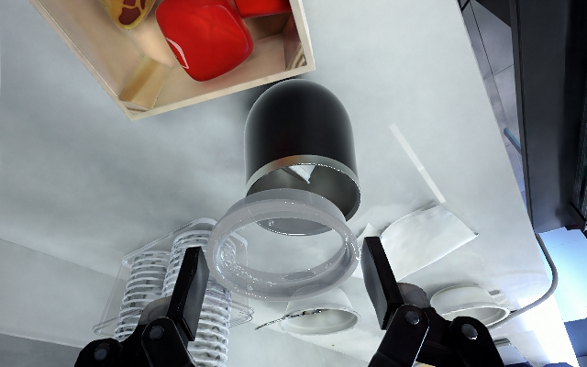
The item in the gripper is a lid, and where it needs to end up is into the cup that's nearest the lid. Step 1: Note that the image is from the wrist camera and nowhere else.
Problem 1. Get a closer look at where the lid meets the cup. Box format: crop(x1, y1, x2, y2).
crop(120, 60, 380, 320)
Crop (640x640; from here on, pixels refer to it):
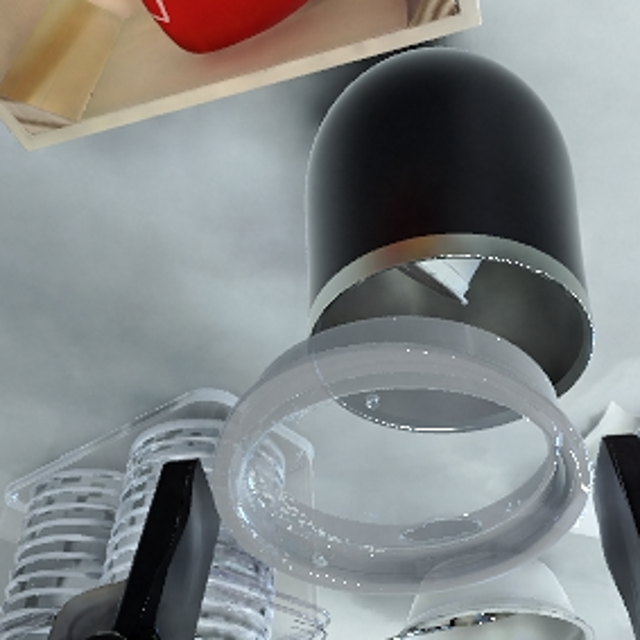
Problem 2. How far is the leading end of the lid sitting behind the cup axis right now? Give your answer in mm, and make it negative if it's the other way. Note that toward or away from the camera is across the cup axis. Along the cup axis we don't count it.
-17
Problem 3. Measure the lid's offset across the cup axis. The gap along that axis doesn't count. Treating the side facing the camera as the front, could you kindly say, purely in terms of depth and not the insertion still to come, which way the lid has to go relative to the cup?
Toward the back
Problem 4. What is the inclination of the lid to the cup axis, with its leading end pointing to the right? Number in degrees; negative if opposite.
-1
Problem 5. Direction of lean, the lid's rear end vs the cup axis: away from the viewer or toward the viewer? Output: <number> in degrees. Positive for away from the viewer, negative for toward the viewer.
-8
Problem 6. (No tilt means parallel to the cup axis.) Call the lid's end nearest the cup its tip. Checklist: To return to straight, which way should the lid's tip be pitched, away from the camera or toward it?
The tip should be pitched 8° toward the camera.
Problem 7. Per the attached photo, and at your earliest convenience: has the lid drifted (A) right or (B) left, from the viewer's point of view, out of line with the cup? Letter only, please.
B
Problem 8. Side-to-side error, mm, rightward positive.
-12 mm
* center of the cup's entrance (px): (451, 356)
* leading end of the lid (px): (404, 435)
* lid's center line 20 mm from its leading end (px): (406, 510)
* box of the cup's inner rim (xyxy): [314, 260, 587, 430]
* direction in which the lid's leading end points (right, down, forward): [-0.04, -0.64, 0.77]
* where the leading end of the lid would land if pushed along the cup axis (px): (402, 318)
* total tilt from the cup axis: 8°
